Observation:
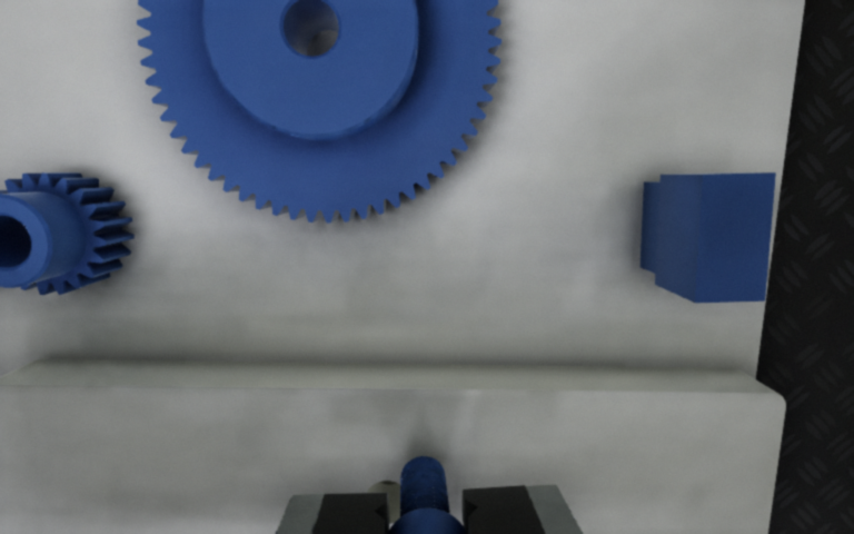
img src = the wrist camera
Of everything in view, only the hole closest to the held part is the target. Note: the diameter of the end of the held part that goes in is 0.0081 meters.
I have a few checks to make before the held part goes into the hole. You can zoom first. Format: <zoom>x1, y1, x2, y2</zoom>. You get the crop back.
<zoom>330, 324, 540, 534</zoom>
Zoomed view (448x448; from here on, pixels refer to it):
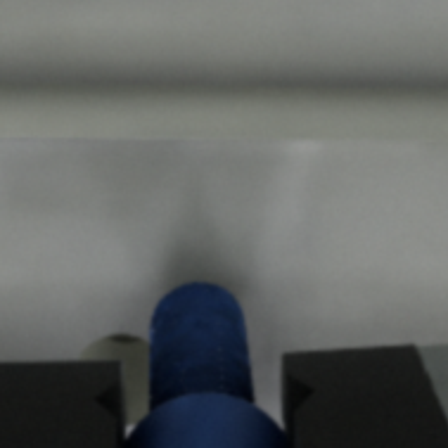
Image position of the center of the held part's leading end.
(197, 322)
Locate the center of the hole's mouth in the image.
(121, 381)
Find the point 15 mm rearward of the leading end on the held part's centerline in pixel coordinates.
(203, 429)
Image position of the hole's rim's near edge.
(121, 336)
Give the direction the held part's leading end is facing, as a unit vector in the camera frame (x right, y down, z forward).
[-0.04, -0.16, 0.99]
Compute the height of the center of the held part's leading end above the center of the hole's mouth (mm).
3 mm
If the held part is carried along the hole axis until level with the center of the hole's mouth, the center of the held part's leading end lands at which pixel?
(196, 304)
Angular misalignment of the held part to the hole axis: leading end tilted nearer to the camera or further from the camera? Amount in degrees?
further, 1°
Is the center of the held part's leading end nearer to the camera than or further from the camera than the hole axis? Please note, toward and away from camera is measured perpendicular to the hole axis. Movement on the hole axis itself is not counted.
nearer
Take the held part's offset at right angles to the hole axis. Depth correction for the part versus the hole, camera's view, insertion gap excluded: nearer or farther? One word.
farther
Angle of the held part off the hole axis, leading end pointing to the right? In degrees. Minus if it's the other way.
-1
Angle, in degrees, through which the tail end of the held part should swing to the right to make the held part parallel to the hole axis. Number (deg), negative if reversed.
-1
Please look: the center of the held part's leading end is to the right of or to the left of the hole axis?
right
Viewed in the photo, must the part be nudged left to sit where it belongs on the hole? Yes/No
Yes
